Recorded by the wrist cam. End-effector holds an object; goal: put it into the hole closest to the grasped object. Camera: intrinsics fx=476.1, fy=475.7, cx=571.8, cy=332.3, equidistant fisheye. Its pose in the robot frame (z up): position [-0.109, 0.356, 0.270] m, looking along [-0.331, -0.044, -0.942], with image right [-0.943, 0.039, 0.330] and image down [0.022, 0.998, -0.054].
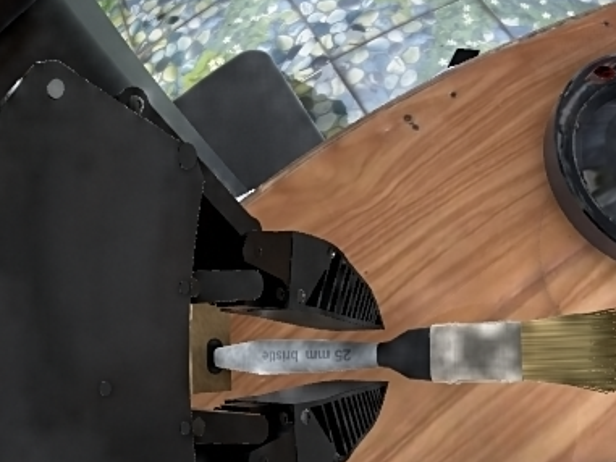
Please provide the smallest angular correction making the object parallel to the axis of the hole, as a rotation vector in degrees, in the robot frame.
[0, 6, 0]

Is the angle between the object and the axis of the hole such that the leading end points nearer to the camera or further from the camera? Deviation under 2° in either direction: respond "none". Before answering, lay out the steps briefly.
If it were straight, the object would be seen about 36° from end-on
It's seen about 42° from end-on
Its rear end leans 42 - 36 = 6° further from the camera, so its leading end points nearer to the camera
Final answer: nearer

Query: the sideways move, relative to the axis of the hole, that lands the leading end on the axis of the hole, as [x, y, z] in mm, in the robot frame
[0.1, -0.6, 0.1]

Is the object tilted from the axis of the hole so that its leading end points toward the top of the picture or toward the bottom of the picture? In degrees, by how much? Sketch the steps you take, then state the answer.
Leading end at (218, 357)
50 mm back along its center line: (293, 356)
If it were straight, that would be at (285, 355)
The difference has a component of 1.4 px toward the bottom of the picture
At about 2.39 px/mm, that's 1.4 / 2.39 = 0.6 mm
Its rear end leans asin(0.6 / 50) = 1° that way, so its leading end points toward the top of the picture
Final answer: 1° up

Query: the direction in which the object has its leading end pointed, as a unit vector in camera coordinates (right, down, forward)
[-1.00, 0.03, 0.09]

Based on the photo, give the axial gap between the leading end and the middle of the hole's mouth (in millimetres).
3.1

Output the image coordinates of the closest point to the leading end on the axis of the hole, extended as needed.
(218, 356)

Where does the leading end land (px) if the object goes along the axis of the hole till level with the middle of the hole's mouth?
(215, 357)
